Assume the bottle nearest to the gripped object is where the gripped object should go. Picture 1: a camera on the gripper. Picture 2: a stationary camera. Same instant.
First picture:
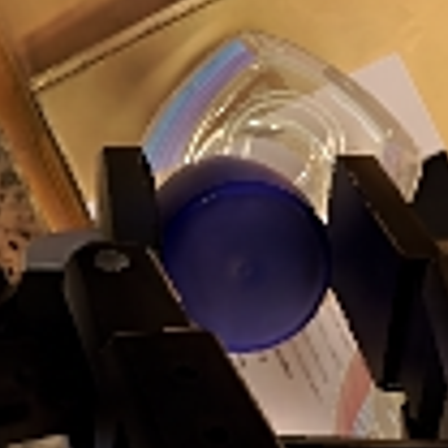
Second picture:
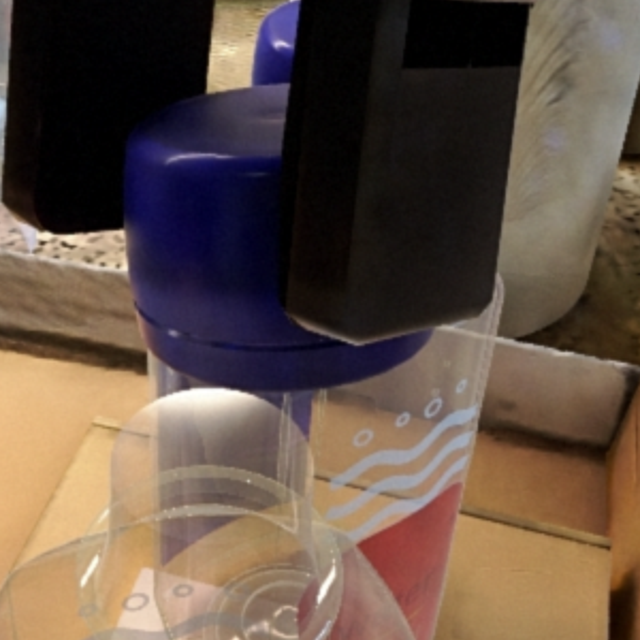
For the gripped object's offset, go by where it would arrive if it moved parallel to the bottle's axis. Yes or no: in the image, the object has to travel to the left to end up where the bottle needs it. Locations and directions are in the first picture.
No

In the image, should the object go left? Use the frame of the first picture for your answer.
No

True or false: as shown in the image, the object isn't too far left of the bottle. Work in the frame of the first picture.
False

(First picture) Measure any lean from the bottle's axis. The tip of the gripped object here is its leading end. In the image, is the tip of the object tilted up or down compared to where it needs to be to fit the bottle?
up

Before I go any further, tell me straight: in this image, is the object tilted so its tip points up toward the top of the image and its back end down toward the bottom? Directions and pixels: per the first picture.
Yes

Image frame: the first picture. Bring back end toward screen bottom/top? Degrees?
Toward screen top, 8°

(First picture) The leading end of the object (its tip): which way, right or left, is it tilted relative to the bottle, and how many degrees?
Left, 14°

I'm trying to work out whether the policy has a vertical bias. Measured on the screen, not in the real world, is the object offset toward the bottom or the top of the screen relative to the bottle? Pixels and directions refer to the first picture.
Bottom
